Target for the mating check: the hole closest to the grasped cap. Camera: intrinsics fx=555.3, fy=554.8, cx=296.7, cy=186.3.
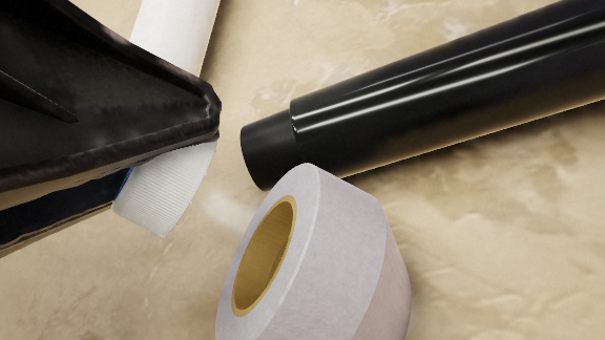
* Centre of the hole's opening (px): (262, 254)
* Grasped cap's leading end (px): (190, 186)
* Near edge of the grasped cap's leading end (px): (199, 188)
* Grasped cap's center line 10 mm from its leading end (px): (155, 168)
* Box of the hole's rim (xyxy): [234, 201, 292, 310]
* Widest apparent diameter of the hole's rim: 118 px
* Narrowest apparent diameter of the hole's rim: 35 px
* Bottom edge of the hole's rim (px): (237, 308)
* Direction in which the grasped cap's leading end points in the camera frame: [0.84, 0.46, 0.30]
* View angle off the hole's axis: 73°
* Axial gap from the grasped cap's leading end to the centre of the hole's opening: 24.7 mm
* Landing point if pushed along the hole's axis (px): (272, 224)

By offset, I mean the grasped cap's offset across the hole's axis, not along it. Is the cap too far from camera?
Yes

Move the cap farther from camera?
No

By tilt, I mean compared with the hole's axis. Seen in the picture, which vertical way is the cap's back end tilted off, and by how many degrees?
Up, 2°

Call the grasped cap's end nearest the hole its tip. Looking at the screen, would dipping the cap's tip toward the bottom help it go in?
No
